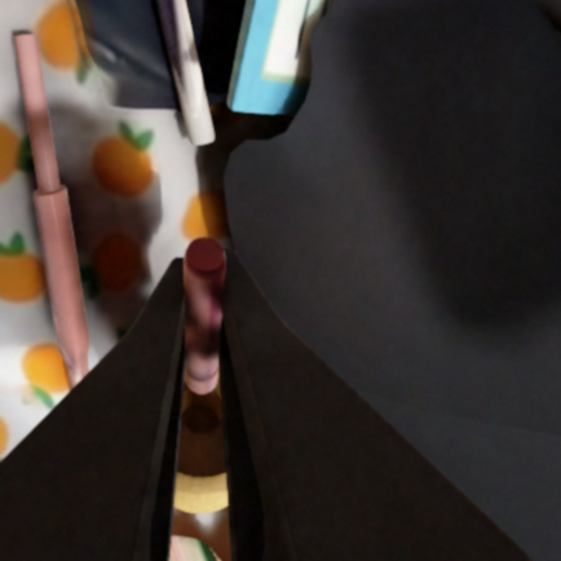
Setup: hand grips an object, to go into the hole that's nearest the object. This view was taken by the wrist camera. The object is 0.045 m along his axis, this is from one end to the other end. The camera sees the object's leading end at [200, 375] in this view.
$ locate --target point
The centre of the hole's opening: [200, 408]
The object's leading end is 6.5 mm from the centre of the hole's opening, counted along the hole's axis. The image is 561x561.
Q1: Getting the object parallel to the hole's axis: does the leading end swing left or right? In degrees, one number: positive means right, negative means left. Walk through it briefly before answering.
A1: Leading end at [200, 375]
30 mm back along its center line: [204, 301]
If it were straight, that would be at [205, 298]
The difference has a component of 1.3 px left
At about 4.88 px/mm, that's 1.3 / 4.88 = 0.3 mm
Its rear end leans asin(0.3 / 30) = 1° that way, so its leading end points right
Answer: -1

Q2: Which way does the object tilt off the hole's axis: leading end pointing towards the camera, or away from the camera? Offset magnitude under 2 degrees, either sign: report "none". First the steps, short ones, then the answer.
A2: If it were straight, the object would be seen about 28° from end-on
It's seen about 27° from end-on
Its rear end leans 28 - 27 = 1° towards the camera, so its leading end points away from the camera
Answer: none

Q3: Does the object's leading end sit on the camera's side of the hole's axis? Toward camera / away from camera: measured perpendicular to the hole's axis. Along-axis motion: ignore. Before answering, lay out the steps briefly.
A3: Leading end at [200, 375], hole at [200, 408]
Gap along the axis ≈ 6.5 mm
Pushed straight in, it lands at [200, 388]
Its miss has a component of 19.0 px away from the camera
Scale that way ≈ 4.09 px/mm
Offset = 19.0 / 4.09 = 4.6 mm
Answer: no

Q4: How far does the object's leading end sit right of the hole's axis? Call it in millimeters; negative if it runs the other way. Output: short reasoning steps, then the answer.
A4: Leading end at [200, 375], hole at [200, 408]
Gap along the axis ≈ 6.5 mm
Pushed straight in, it lands at [200, 388]
Its miss has a component of 2.0 px left
Scale that way ≈ 4.06 px/mm
Offset = 2.0 / 4.06 = 0.5 mm
Answer: -0.5
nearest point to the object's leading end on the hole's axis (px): [201, 394]
